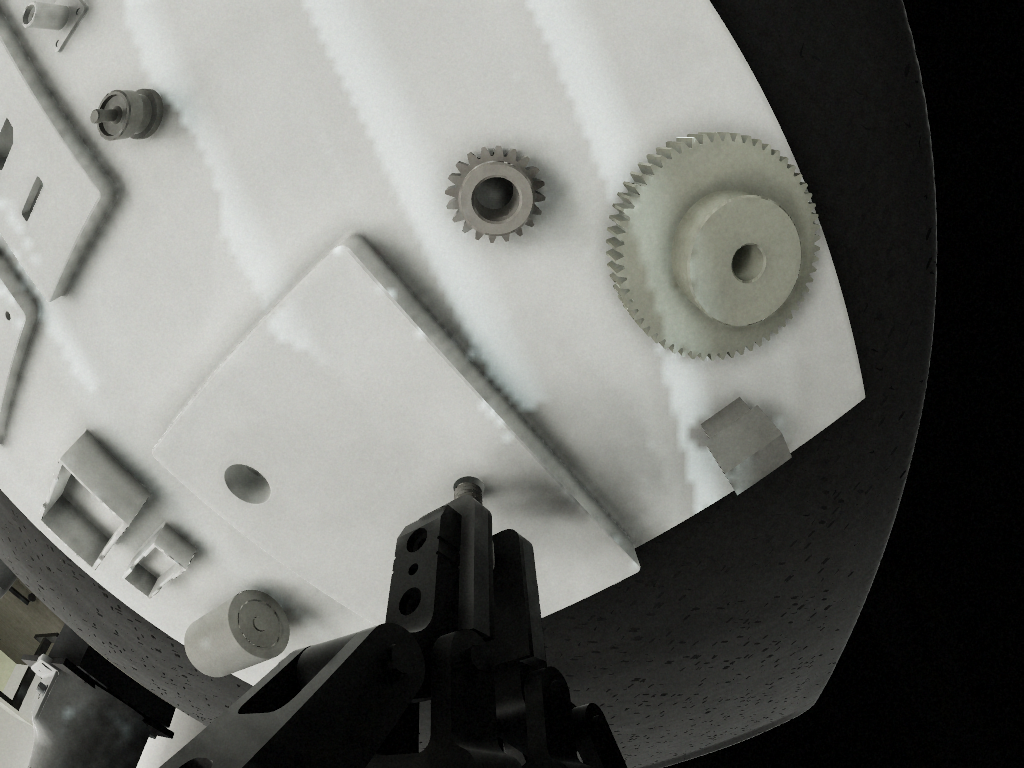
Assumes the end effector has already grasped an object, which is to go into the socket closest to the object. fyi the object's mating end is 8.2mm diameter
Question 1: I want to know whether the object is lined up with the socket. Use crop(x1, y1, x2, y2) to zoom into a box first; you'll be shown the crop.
crop(410, 440, 510, 540)
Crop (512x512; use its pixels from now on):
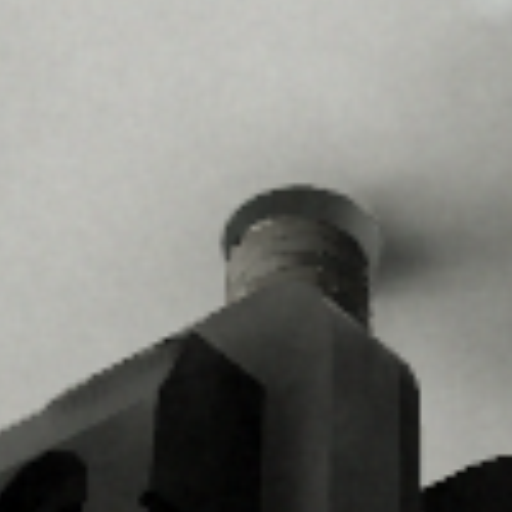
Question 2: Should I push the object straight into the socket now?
Yes. It's lined up and straight, so push it straight in.
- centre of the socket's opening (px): (301, 247)
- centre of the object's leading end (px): (297, 262)
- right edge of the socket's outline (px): (379, 248)
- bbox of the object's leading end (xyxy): [225, 210, 368, 312]
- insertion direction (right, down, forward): [-0.06, -0.48, 0.87]
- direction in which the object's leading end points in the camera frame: [-0.08, -0.51, 0.86]
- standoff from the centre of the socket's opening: 1 mm
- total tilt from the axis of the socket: 2.0°
